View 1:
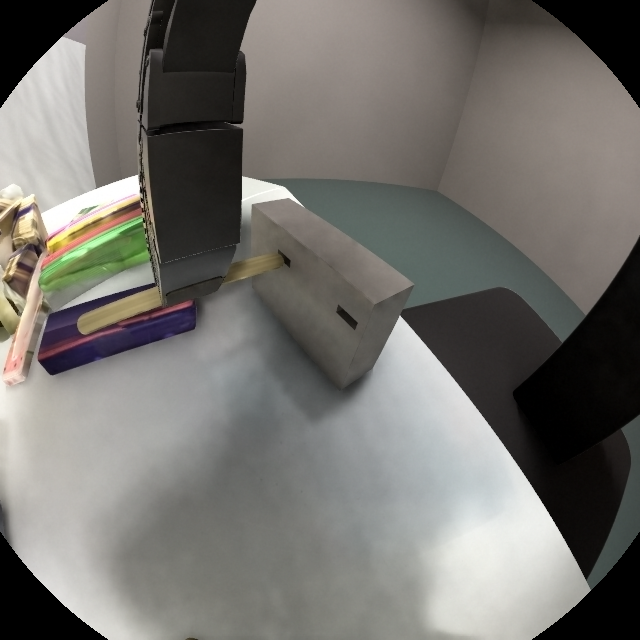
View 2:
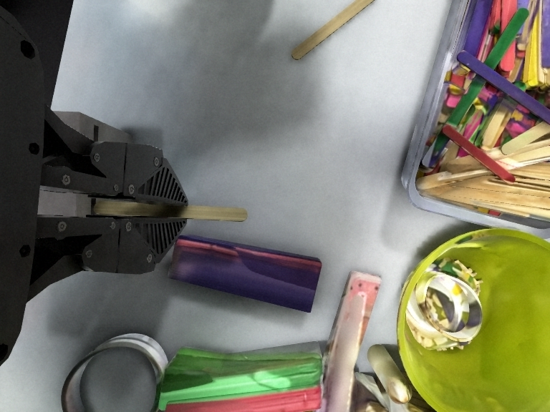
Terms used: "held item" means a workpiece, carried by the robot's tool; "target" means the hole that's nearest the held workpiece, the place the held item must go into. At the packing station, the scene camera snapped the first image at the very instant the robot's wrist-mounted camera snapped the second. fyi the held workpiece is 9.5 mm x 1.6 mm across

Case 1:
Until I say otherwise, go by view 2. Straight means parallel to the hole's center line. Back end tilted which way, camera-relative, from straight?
Toward the camera.

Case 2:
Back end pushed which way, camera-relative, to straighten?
Away from the camera.

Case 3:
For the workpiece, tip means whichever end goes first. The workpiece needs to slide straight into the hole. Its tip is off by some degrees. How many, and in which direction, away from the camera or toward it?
2 degrees, away from the camera.

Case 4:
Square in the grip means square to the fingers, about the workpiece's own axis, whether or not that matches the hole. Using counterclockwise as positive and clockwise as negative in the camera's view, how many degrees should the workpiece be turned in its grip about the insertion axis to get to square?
+19°

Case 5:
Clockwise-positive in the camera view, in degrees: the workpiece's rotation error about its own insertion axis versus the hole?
22°
